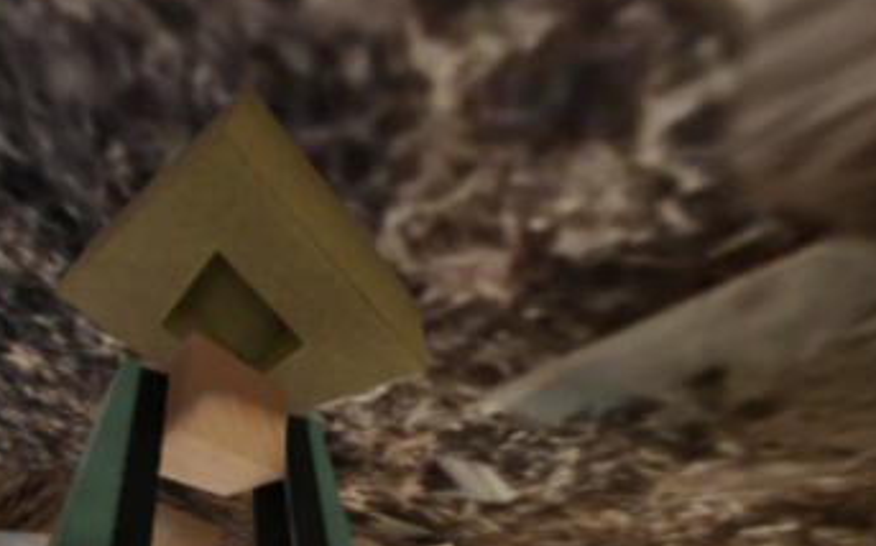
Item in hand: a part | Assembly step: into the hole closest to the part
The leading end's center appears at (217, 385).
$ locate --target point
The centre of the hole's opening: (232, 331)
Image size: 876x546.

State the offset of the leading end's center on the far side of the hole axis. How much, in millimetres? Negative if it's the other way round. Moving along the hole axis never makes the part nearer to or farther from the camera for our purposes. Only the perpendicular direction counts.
7
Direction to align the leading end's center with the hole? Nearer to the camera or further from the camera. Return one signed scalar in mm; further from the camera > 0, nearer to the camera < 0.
-7
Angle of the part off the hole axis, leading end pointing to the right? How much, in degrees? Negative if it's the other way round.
-7.0
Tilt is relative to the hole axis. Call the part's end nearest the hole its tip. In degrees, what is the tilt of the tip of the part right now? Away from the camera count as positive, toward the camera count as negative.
-8.3°
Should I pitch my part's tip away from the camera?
Yes.
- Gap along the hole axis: 16 mm
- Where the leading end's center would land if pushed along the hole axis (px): (229, 346)
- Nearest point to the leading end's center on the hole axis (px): (221, 371)
